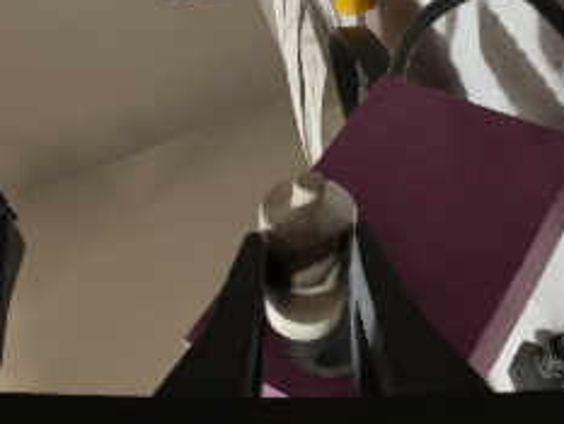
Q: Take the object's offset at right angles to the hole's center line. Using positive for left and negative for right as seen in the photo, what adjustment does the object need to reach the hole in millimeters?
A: -5 mm

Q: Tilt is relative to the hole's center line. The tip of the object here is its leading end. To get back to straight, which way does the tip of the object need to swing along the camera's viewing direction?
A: Away from the camera

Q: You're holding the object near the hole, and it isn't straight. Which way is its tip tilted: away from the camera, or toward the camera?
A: toward

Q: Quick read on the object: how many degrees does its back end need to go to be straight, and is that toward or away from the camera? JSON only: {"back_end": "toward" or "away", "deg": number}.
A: {"back_end": "toward", "deg": 4}

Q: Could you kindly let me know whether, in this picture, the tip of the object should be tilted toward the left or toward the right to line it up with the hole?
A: The tip should be tilted toward the right.

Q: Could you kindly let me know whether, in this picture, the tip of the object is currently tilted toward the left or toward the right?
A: The tip is tilted toward the left.

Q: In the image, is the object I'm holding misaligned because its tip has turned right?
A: No
